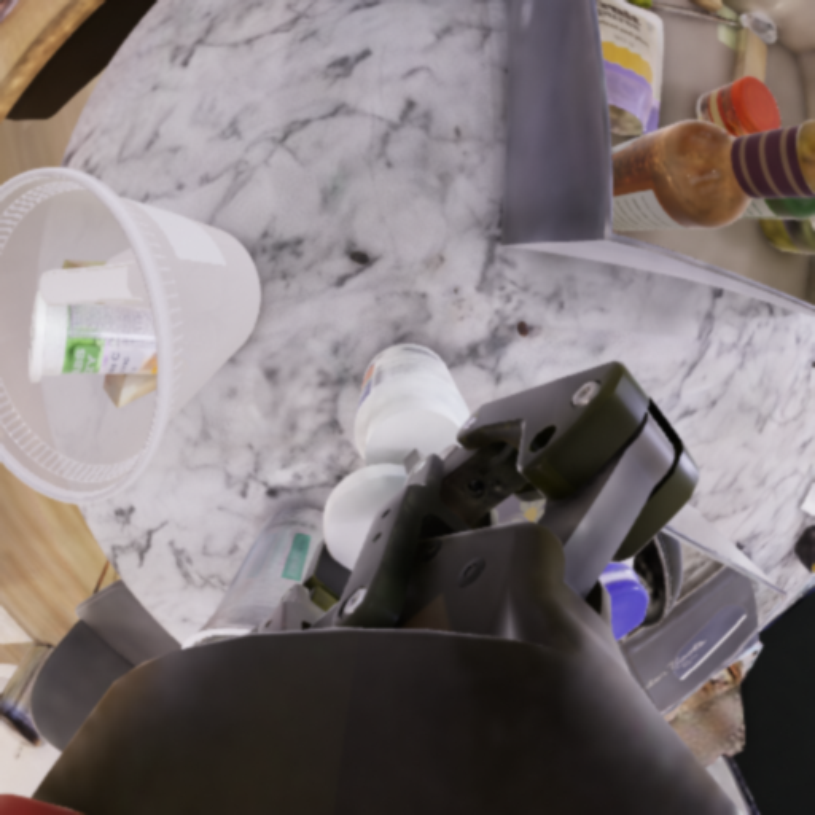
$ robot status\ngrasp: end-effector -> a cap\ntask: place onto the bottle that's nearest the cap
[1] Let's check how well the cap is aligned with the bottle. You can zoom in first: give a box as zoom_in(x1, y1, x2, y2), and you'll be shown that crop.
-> zoom_in(270, 340, 540, 610)
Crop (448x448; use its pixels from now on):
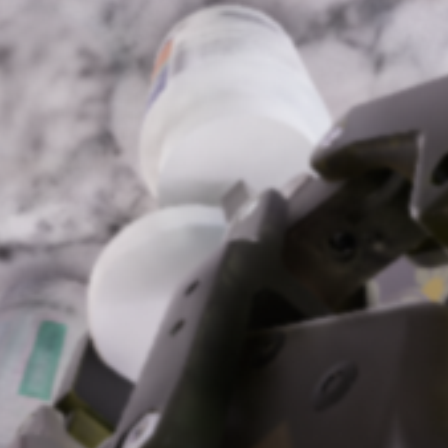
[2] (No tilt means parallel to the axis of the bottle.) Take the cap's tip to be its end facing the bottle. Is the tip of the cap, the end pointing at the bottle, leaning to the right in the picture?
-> No
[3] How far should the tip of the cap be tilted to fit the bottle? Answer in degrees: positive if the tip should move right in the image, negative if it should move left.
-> +9°
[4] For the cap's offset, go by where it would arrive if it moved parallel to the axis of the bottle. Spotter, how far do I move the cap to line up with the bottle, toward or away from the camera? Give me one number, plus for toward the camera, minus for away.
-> +20.2 mm
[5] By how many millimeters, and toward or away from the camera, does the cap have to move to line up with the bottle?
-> 20.2 mm toward the camera.
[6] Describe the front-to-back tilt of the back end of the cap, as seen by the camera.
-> Leaning toward the camera
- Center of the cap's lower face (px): (188, 296)
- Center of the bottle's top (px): (244, 196)
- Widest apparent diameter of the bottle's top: 174 px
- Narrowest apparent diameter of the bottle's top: 152 px
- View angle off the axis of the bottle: 28°
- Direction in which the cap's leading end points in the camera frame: [-0.19, -0.24, 0.95]
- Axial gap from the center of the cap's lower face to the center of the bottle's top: 10.3 mm
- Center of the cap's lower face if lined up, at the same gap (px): (247, 217)
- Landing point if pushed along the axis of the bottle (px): (188, 271)
